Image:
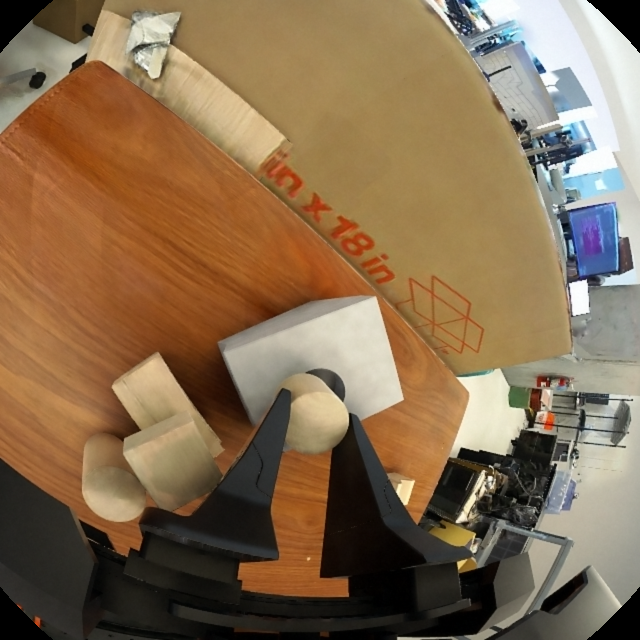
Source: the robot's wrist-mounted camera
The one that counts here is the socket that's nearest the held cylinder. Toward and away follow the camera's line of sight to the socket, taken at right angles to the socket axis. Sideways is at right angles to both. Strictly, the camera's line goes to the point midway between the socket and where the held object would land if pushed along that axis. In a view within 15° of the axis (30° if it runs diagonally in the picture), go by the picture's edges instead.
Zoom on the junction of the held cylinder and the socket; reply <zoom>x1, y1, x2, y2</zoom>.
<zoom>220, 330, 370, 480</zoom>
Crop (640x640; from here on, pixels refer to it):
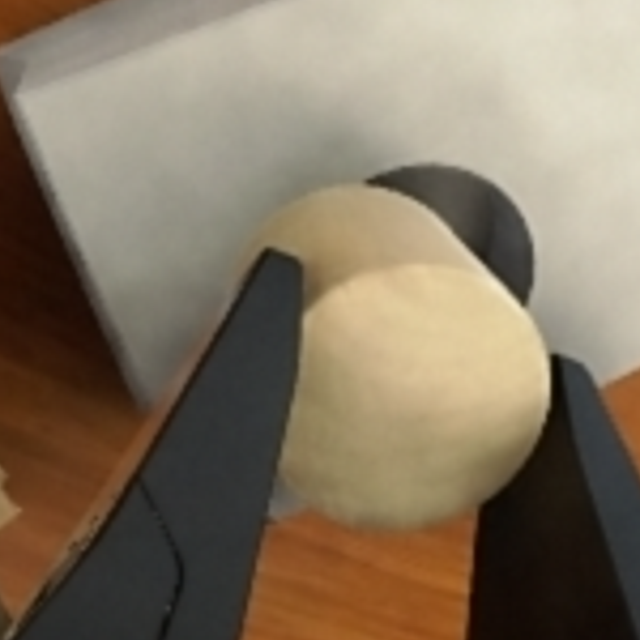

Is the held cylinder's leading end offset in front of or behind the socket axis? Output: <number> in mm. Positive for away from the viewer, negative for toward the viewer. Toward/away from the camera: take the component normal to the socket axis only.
-6

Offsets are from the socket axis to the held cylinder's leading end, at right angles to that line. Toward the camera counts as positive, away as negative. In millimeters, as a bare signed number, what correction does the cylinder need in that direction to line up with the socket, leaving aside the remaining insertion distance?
-6

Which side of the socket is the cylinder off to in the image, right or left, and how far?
Left, 9 mm

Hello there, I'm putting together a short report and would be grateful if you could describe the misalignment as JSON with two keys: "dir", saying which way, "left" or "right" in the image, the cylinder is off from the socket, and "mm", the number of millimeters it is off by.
{"dir": "left", "mm": 9}

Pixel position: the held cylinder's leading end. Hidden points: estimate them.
(349, 300)

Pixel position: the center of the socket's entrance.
(421, 277)

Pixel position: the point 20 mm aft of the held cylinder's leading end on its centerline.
(388, 364)

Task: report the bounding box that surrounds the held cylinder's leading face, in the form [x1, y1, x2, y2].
[228, 184, 467, 409]

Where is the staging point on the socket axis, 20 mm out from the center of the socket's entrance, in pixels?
(463, 337)

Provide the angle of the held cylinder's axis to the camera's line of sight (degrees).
23

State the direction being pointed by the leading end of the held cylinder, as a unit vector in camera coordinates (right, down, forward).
[-0.26, -0.07, 0.96]

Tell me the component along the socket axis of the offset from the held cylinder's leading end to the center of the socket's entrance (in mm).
8

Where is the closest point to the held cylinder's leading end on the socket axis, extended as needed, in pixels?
(437, 299)

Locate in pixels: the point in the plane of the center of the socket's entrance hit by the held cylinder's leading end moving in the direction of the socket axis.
(338, 277)
